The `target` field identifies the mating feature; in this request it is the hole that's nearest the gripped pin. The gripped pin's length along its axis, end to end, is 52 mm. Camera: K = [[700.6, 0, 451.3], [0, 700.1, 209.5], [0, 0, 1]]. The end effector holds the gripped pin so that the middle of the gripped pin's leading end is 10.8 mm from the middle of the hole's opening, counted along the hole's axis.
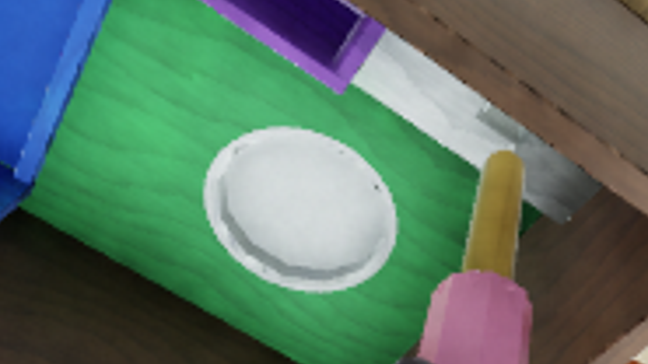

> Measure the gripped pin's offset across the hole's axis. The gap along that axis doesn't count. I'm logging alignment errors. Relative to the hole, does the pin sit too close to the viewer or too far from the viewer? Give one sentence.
It sits too far from the viewer.
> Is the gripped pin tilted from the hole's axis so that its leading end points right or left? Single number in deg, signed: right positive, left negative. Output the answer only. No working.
2.3
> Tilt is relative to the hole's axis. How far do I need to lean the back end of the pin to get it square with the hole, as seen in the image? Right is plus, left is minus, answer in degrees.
2.3°
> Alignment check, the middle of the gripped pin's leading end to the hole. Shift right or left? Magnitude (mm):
right, 0.8 mm
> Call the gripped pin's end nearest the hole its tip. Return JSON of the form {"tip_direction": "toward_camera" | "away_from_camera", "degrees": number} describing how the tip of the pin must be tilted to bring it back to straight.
{"tip_direction": "away_from_camera", "degrees": 7.8}
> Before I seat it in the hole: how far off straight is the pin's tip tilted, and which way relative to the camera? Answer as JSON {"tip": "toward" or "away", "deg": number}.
{"tip": "toward", "deg": 7.8}
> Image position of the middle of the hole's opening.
x=514, y=112
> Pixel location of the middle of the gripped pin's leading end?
x=505, y=157
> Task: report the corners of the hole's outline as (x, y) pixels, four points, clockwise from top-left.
x=510, y=78, x=551, y=108, x=519, y=144, x=478, y=116
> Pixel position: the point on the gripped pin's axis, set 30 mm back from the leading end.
x=481, y=307
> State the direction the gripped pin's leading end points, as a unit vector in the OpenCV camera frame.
[0.15, -0.64, 0.75]
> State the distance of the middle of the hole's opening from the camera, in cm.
11.3 cm
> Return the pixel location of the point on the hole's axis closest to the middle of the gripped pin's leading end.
x=512, y=143
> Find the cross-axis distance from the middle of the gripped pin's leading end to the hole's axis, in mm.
2.4 mm
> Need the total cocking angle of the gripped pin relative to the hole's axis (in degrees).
8.1°
